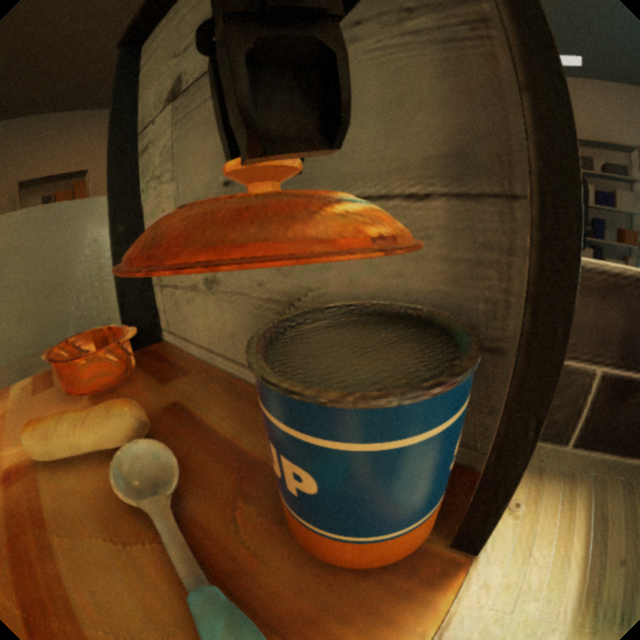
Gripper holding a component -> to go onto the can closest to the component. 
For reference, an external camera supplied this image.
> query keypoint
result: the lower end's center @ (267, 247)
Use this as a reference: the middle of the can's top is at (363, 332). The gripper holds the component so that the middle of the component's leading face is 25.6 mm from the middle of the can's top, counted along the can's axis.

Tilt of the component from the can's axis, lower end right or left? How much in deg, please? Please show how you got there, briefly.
Lower end at (267, 247)
20 mm back along its center line: (262, 176)
If it were straight, that would be at (260, 176)
The difference has a component of 1.9 px right
At about 3.61 px/mm, that's 1.9 / 3.61 = 0.5 mm
Its upper end leans asin(0.5 / 20) = 1° that way, so its lower end points left
Answer: Left, 1 deg
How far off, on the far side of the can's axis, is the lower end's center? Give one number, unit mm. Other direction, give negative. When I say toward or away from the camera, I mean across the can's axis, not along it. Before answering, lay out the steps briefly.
Lower end at (267, 247), can at (363, 332)
Gap along the axis ≈ 25.6 mm
Pushed straight on, it lands at (276, 332)
Its miss has a component of 6.0 px away from the camera
Scale that way ≈ 1.26 px/mm
Offset = 6.0 / 1.26 = 4.8 mm
Answer: 4.8
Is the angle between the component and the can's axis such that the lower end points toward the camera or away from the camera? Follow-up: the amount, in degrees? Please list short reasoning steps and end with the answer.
If it were straight, the component would be seen about 85° from end-on
It's seen about 86° from end-on
Its upper end leans 86 - 85 = 1° away from the camera, so its lower end points toward the camera
Answer: Toward, 1 deg
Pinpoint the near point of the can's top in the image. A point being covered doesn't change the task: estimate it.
(392, 398)
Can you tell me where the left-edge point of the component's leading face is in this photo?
(137, 261)
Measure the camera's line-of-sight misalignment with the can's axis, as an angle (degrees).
68 deg
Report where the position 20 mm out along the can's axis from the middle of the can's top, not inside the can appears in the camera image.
(361, 262)
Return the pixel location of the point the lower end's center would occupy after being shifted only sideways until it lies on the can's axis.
(360, 241)
